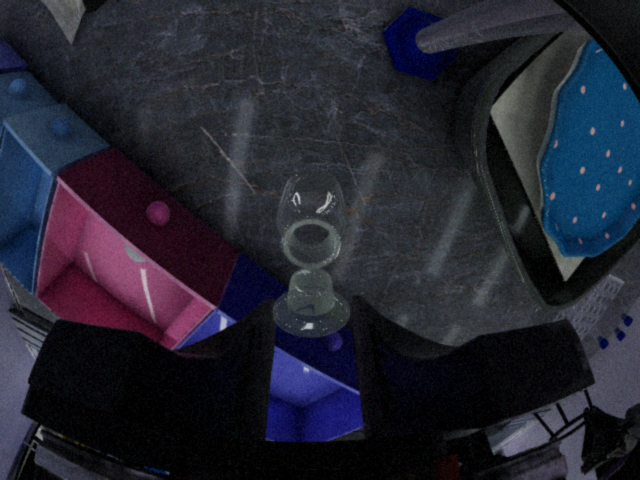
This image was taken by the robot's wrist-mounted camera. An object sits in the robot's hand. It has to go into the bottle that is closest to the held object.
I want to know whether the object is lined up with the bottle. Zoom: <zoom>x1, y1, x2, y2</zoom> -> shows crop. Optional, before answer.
<zoom>230, 220, 370, 360</zoom>
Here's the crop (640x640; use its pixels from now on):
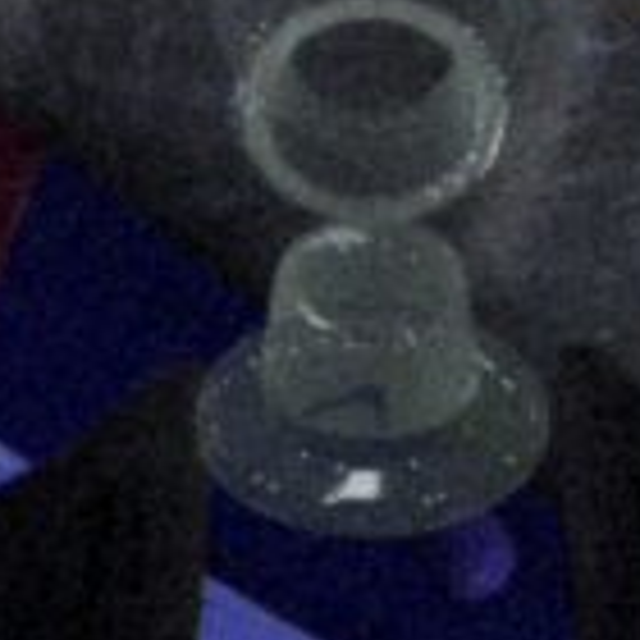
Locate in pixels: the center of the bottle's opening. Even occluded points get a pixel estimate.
(371, 113)
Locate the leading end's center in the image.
(370, 283)
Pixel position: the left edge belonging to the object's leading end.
(274, 282)
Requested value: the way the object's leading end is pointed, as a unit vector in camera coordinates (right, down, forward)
[-0.03, -0.62, 0.78]
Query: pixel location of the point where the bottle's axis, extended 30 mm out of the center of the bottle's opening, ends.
(367, 261)
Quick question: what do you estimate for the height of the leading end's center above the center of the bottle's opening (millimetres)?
13.3 mm
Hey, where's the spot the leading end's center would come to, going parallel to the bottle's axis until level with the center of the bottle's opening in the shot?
(371, 219)
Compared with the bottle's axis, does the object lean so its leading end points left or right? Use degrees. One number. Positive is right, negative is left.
-1
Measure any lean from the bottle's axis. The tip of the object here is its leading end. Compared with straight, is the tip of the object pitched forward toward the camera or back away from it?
The tip is pitched forward toward the camera.
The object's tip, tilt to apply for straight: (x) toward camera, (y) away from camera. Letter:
y
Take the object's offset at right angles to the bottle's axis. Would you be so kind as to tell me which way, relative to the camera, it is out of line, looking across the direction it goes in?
Away from the camera
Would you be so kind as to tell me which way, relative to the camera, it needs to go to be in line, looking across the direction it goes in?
Toward the camera
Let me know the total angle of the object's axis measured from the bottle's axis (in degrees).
10 degrees
